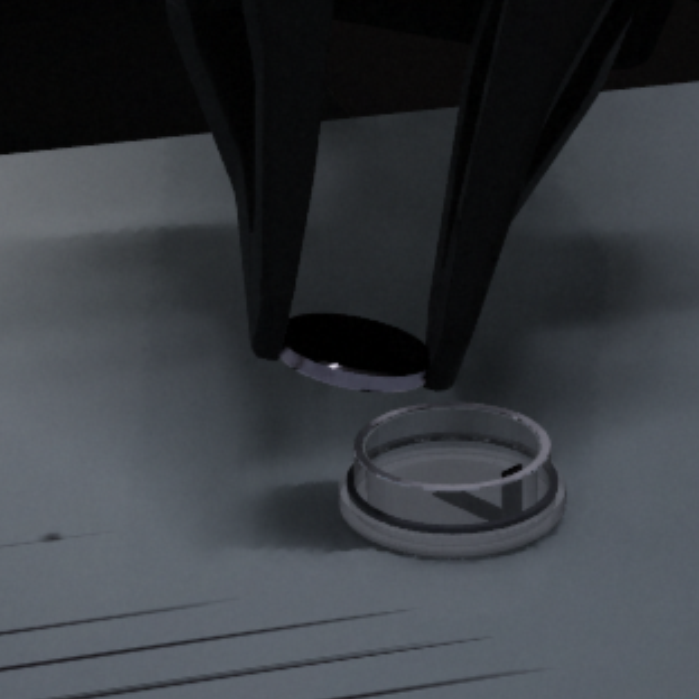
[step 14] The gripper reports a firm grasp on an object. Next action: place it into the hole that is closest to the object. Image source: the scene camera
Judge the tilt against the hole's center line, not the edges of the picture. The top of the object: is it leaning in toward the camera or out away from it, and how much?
Out away from the camera, 4 degrees
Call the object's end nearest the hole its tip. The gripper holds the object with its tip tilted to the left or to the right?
The tip is tilted to the left.
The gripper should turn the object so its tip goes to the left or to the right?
So the tip goes to the right.
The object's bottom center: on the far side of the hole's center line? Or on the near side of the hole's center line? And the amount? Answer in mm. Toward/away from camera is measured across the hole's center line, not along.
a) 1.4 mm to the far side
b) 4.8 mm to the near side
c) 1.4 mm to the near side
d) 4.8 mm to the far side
b
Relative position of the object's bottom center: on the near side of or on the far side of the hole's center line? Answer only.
near side
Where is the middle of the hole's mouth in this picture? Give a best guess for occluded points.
(451, 444)
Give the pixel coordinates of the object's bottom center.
(351, 365)
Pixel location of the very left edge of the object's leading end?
(273, 350)
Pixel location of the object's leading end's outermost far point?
(351, 337)
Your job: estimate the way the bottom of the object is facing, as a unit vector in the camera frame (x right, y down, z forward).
[-0.18, 0.92, 0.34]
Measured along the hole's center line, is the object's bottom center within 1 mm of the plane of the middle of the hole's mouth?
no
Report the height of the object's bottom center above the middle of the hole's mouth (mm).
13.6
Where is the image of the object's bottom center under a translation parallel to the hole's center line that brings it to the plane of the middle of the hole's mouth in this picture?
(353, 461)
